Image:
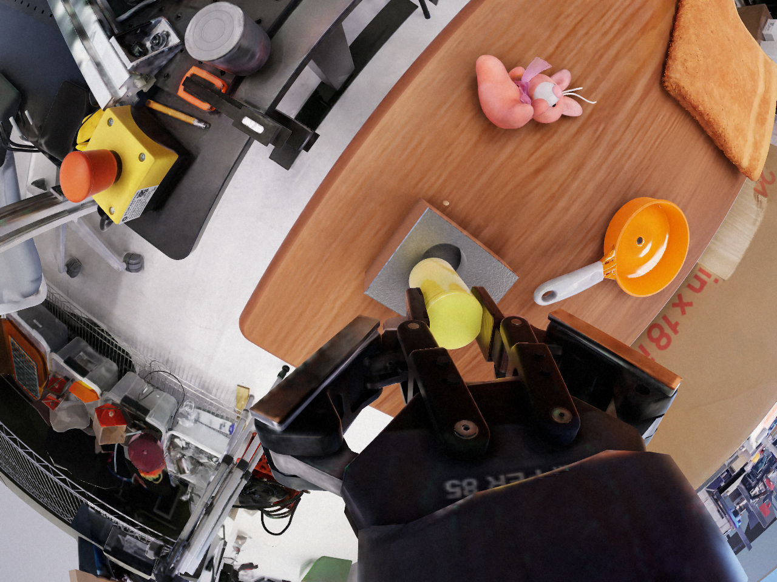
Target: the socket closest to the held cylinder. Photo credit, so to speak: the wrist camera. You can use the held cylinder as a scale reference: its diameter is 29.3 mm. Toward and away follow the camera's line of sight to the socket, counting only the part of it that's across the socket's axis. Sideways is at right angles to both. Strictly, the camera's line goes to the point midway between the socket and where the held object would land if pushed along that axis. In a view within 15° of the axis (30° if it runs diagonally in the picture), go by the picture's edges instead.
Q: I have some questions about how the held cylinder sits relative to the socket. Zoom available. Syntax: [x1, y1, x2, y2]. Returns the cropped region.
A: [340, 210, 490, 360]
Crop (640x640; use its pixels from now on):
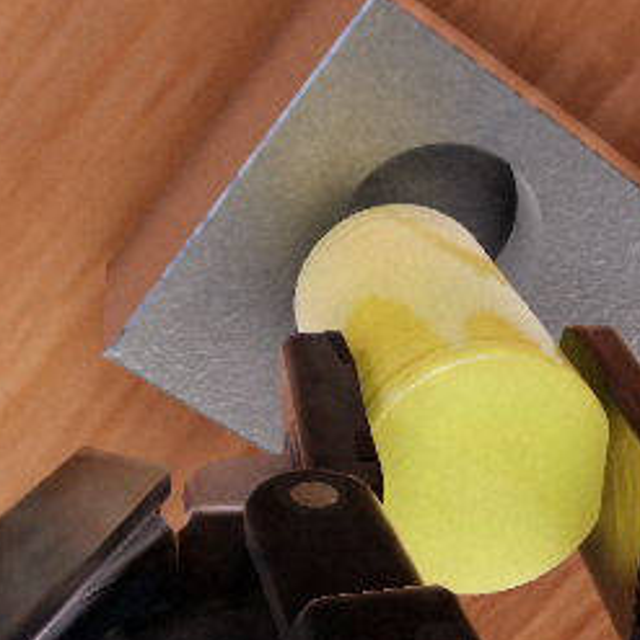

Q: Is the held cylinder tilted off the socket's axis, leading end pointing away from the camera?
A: yes

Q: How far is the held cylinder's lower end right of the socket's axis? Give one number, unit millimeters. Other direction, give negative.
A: -10

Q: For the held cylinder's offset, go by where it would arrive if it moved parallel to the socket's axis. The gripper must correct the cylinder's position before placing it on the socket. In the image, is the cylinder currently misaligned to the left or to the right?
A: To the left
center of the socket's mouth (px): [440, 244]
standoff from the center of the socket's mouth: 8 mm
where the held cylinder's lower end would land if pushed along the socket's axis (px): [386, 279]
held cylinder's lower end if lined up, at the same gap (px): [450, 263]

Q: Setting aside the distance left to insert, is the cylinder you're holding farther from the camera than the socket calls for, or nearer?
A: Farther

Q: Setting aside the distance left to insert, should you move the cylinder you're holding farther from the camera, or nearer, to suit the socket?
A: Nearer

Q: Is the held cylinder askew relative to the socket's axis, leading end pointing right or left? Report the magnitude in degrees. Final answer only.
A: left, 2°

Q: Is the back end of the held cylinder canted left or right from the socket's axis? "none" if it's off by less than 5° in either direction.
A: none
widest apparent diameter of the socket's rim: 212 px
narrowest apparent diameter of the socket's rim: 193 px
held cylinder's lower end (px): [394, 300]
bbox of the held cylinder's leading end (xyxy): [294, 202, 492, 393]
